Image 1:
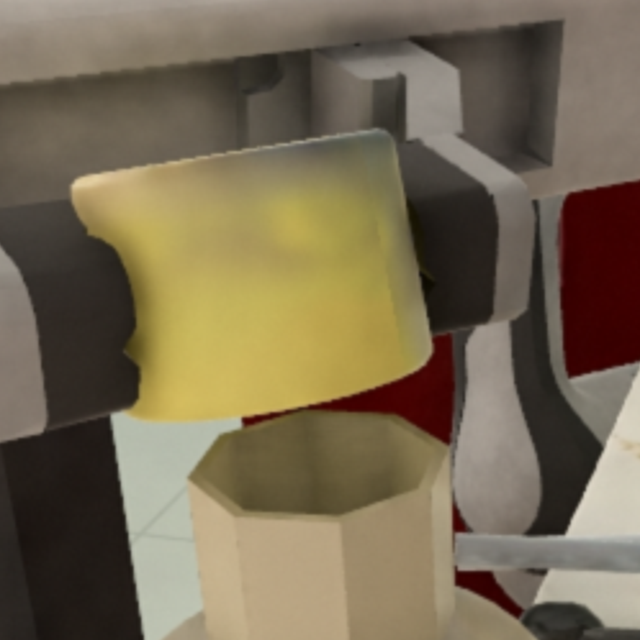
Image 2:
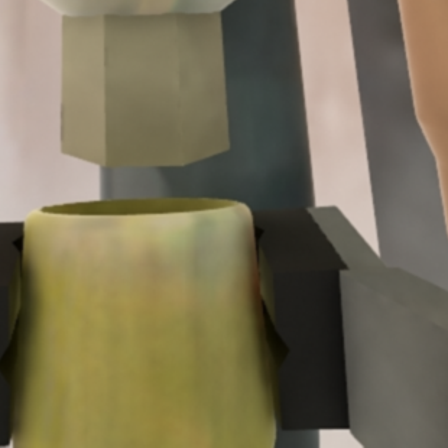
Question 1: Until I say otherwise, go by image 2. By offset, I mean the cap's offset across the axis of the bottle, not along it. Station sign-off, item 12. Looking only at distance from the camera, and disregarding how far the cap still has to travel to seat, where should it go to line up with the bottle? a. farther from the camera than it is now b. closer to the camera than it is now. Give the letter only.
a
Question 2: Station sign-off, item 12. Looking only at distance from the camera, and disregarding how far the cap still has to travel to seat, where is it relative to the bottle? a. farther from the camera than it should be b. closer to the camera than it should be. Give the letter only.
b
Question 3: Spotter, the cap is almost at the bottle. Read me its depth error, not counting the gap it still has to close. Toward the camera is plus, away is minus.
+5.4 mm
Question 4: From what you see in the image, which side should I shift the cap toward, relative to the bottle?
The right
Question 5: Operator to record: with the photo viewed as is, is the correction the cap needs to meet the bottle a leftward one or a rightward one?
Rightward
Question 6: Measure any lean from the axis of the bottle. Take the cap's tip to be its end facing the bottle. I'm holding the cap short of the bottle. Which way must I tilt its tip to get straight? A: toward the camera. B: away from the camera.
A
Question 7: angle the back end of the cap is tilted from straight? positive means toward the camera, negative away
+15°
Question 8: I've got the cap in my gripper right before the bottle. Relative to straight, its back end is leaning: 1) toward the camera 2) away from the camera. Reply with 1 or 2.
1
